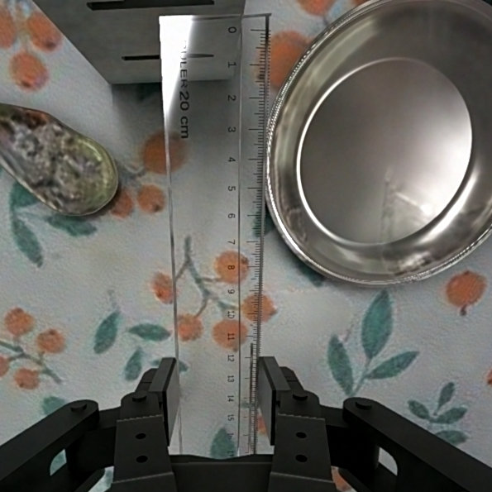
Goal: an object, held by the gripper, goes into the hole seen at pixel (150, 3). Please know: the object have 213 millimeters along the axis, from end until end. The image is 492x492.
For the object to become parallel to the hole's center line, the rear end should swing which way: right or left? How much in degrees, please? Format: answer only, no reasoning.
0°

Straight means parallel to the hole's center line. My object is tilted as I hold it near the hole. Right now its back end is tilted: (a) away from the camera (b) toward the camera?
b

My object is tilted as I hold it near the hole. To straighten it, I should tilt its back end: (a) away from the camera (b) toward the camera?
a

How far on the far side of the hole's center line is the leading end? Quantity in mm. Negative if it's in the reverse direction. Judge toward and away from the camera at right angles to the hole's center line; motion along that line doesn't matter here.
2

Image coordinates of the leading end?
[214, 14]

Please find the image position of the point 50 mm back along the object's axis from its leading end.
[216, 176]

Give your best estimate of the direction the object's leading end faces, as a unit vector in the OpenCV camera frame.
[-0.02, -0.95, -0.30]

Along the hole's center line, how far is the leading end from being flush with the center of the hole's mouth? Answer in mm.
2 mm

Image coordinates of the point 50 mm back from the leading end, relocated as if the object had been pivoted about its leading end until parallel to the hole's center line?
[217, 176]

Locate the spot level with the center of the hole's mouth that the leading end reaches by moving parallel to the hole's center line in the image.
[214, 5]
